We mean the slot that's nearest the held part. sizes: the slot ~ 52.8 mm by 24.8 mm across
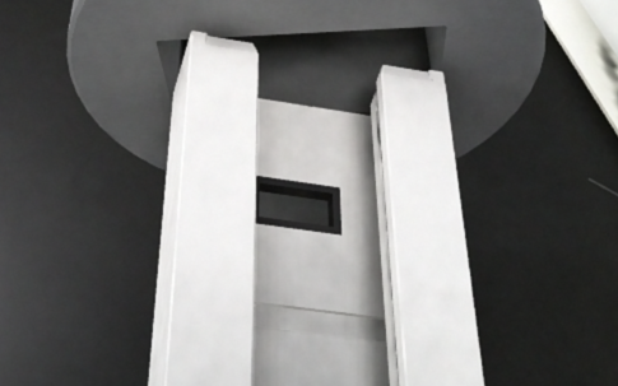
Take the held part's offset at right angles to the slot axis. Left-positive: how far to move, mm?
1 mm
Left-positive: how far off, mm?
-1 mm
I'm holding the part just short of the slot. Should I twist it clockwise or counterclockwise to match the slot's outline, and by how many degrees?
Counterclockwise, 18 degrees.
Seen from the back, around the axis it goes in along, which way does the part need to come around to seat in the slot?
Counterclockwise
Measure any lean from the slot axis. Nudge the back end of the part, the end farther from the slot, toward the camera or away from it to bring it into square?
Toward the camera
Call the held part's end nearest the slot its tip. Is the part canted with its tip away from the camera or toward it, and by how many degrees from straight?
Tip toward the camera, 2°
